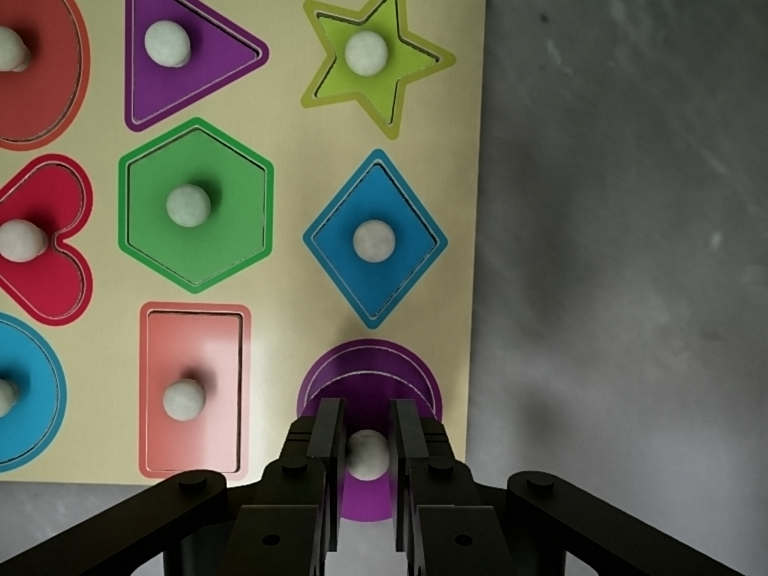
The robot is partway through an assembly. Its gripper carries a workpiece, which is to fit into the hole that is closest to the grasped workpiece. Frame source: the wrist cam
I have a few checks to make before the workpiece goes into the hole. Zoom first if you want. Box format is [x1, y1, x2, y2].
[220, 280, 510, 570]
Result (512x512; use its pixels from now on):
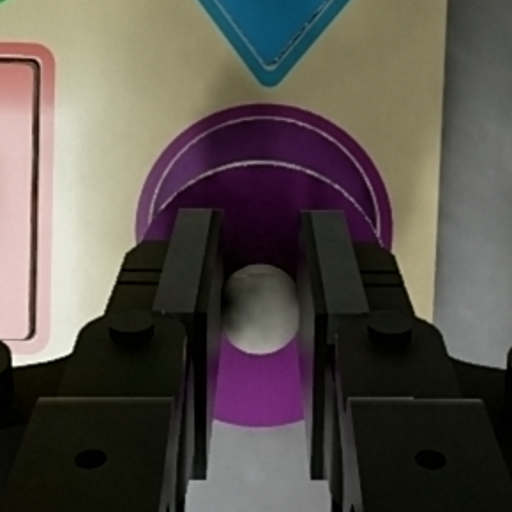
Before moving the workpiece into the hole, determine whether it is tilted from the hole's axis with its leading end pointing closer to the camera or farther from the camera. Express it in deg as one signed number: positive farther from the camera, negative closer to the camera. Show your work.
If it were straight, the workpiece would be seen about 19° from end-on
It's seen about 14° from end-on
Its tail end leans 19 - 14 = 5° closer to the camera, so its leading end points farther from the camera
Answer: 5
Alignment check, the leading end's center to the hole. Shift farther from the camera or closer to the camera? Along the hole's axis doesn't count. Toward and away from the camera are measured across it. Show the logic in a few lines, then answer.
Leading end at (260, 290), hole at (264, 231)
Gap along the axis ≈ 26.5 mm
Pushed straight in, it lands at (263, 242)
Its miss has a component of 11.3 px farther from the camera
Scale that way ≈ 5.17 px/mm
Offset = 11.3 / 5.17 = 2.2 mm
Answer: closer
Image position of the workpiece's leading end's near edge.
(268, 160)
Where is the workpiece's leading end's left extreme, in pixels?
(131, 282)
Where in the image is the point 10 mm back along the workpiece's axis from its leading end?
(259, 307)
